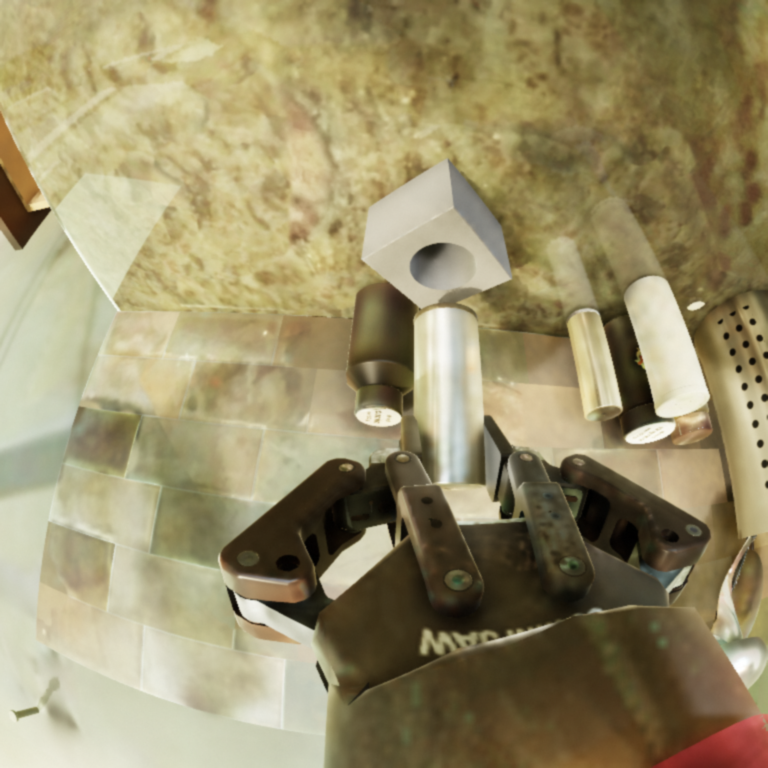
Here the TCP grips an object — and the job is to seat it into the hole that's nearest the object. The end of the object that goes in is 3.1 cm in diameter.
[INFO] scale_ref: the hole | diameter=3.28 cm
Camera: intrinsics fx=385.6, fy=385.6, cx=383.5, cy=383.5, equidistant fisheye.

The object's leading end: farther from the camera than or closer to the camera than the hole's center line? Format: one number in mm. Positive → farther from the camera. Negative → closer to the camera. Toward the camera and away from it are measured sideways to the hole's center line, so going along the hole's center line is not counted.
15.0

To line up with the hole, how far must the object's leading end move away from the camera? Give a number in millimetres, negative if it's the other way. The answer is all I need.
-15.0

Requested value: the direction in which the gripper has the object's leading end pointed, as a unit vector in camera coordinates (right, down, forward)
[0.03, -0.93, 0.36]

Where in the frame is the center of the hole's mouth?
(443, 267)

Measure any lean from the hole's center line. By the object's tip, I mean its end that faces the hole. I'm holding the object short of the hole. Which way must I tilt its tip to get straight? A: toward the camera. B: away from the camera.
B

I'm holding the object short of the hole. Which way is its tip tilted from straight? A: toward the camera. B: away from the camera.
A

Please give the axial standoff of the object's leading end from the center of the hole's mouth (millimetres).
20.5

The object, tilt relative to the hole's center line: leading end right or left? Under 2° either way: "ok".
ok

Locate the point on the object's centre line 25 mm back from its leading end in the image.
(447, 366)

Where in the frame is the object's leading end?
(445, 319)

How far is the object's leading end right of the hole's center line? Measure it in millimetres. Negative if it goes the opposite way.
0.1

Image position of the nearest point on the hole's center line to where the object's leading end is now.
(444, 299)

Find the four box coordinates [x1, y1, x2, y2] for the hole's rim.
[409, 242, 476, 289]

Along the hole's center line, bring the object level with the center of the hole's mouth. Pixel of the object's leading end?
(444, 288)
